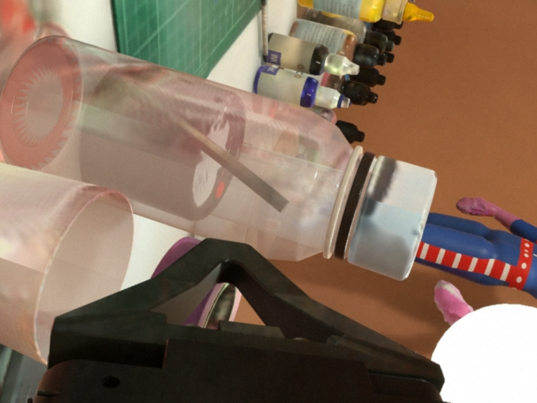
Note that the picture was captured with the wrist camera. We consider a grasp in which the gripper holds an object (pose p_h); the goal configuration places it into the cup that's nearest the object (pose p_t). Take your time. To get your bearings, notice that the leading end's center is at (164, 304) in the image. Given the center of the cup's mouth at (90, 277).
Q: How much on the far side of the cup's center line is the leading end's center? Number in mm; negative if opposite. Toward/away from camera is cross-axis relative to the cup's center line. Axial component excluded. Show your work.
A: Leading end at (164, 304), cup at (90, 277)
Gap along the axis ≈ 24.0 mm
Pushed straight in, it lands at (92, 279)
Its miss has a component of 3.1 px further from the camera
Scale that way ≈ 1.35 px/mm
Offset = 3.1 / 1.35 = 2.3 mm
=> 2.3
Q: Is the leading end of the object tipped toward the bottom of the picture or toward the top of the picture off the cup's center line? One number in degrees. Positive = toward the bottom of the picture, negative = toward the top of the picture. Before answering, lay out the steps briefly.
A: Leading end at (164, 304)
10 mm back along its center line: (195, 315)
If it were straight, that would be at (195, 314)
The difference has a component of 1.1 px toward the bottom of the picture
At about 3.48 px/mm, that's 1.1 / 3.48 = 0.3 mm
Its back end leans asin(0.3 / 10) = 2° that way, so its leading end points toward the top of the picture
=> -2
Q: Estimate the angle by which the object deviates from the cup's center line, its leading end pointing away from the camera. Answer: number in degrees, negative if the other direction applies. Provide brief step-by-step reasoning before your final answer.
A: Leading end at (164, 304)
10 mm back along its center line: (195, 315)
If it were straight, that would be at (195, 314)
The difference has a component of 0.1 px nearer to the camera
At about 0.82 px/mm, that's 0.1 / 0.82 = 0.1 mm
Its back end leans asin(0.1 / 10) = 1° that way, so its leading end points further from the camera
=> 1
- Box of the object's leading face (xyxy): [127, 236, 196, 373]
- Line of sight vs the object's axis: 72°
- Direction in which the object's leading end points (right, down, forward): [-0.93, -0.31, 0.21]
